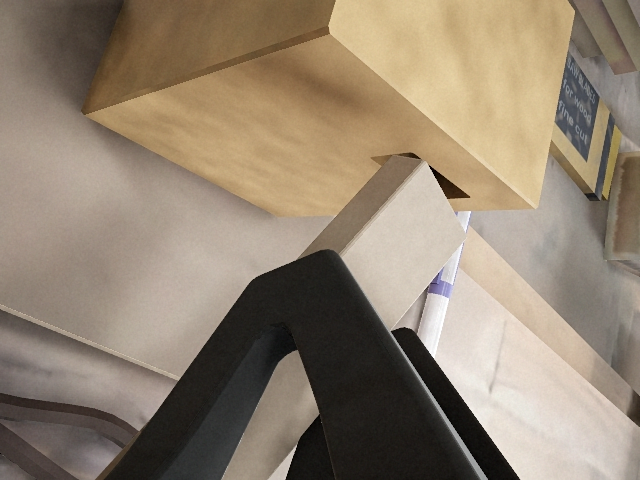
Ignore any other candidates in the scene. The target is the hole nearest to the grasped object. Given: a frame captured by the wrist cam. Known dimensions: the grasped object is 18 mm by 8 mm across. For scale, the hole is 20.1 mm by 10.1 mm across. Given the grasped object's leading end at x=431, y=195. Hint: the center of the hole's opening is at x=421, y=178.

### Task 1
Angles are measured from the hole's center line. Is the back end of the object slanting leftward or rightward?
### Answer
It slants leftward.

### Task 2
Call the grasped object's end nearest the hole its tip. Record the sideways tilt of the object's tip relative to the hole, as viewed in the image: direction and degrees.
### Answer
Right, 25°

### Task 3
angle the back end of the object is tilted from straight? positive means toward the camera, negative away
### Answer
+8°

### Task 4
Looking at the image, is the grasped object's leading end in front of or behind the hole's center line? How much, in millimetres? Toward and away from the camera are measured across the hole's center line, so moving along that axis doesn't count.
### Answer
In front, 12.5 mm

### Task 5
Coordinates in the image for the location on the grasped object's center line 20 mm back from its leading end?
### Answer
x=355, y=282

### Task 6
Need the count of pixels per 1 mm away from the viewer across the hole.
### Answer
2.0

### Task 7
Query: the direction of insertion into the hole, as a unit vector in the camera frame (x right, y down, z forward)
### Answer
[0.26, -0.94, 0.24]

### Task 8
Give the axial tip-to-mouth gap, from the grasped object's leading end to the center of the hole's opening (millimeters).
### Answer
7.7 mm

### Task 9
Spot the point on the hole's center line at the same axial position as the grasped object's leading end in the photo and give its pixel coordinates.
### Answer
x=412, y=215

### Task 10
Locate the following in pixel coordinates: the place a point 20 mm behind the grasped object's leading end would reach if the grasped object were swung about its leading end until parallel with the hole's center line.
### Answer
x=404, y=310

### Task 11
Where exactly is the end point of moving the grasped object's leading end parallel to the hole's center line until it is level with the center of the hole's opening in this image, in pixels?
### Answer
x=441, y=154
